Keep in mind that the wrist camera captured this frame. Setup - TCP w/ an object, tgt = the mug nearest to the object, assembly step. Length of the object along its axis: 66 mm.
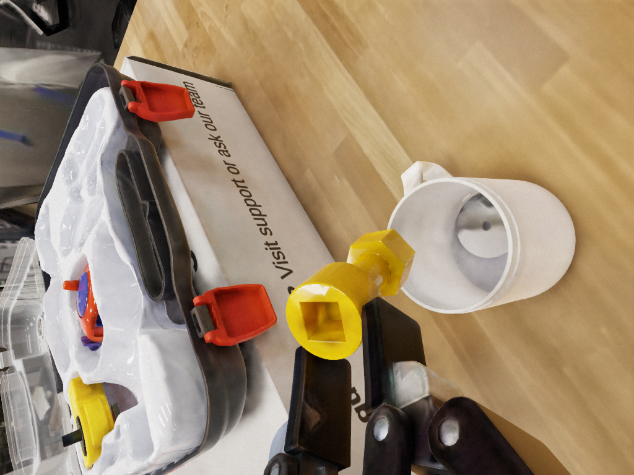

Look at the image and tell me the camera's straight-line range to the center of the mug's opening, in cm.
20.5 cm

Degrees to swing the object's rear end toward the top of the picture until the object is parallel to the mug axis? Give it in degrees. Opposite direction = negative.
17

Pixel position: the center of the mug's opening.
[441, 245]

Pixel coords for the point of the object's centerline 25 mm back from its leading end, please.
[367, 276]

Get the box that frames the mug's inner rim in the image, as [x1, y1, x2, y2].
[388, 181, 507, 309]

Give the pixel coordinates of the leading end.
[386, 256]

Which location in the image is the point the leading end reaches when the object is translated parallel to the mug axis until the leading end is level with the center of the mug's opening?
[408, 254]

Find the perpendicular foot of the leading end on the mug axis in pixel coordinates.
[420, 247]

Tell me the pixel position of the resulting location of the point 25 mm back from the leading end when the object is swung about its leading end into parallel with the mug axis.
[351, 259]

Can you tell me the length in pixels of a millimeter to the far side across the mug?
2.0

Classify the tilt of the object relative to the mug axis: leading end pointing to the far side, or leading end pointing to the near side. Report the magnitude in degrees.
14° to the far side

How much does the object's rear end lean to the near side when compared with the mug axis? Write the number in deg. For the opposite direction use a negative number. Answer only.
14

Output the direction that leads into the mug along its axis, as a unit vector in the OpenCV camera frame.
[0.70, -0.02, 0.72]

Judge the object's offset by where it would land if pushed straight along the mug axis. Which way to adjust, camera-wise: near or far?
Near.

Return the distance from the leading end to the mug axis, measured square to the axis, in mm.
18.3
